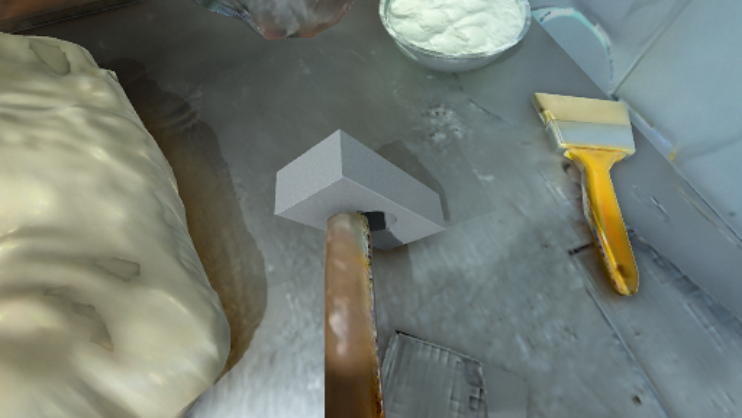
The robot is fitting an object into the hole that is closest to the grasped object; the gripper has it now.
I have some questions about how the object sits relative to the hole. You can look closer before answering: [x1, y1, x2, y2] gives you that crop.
[220, 110, 510, 400]
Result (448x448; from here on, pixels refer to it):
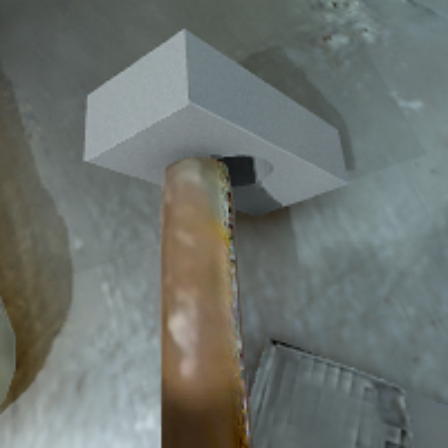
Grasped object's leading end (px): (195, 167)
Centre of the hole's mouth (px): (234, 172)
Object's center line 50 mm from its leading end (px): (202, 296)
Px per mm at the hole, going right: 2.4
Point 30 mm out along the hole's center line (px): (241, 242)
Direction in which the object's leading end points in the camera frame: [-0.08, -0.88, 0.46]
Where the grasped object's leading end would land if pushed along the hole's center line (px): (195, 163)
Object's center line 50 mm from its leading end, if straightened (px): (203, 296)
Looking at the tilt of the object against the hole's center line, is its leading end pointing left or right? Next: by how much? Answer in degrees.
0°
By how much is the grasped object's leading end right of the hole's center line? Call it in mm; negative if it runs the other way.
-16
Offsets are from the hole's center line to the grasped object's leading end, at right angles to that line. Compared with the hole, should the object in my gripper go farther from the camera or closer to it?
It should go farther from the camera.
